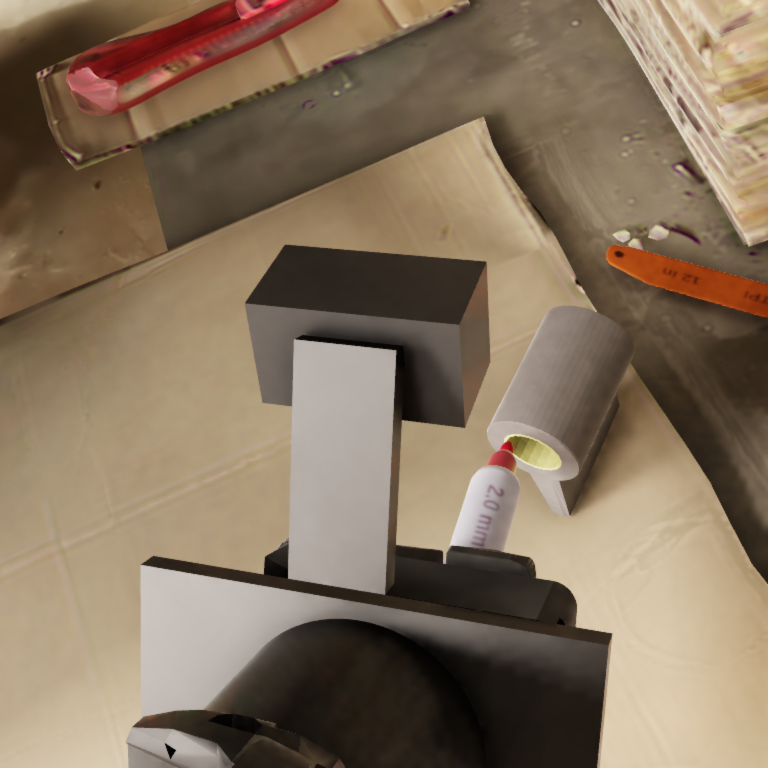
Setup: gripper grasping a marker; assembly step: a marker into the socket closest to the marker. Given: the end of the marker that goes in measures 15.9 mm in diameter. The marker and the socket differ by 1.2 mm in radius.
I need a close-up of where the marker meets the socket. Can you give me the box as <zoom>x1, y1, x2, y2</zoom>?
<zoom>420, 350, 640, 570</zoom>
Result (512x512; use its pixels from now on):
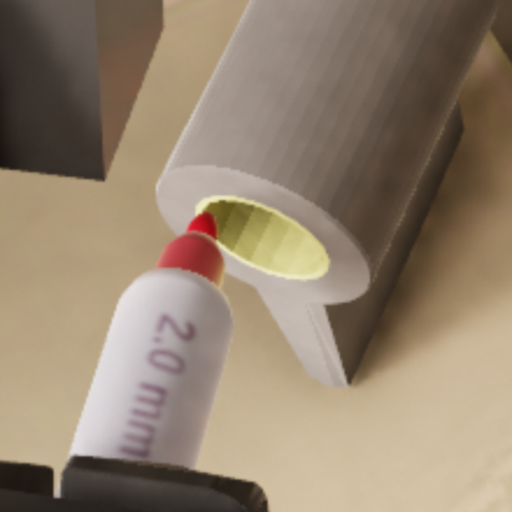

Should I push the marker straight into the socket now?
No. Tilt the marker's back end 7.0° to the left and 18.3° further from the camera, pivoting on its leading end. Move the marker 8.2 mm to the right and 5.9 mm further from the camera. Then slide it straight in.
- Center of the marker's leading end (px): (207, 215)
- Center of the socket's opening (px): (261, 238)
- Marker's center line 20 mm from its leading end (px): (175, 320)
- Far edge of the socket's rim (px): (249, 262)
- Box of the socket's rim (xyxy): [202, 200, 322, 275]
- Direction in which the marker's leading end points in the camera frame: [0.28, -0.67, 0.69]
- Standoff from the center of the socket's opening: 3.3 mm
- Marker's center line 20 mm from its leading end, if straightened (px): (148, 334)
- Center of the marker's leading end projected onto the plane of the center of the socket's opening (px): (217, 196)
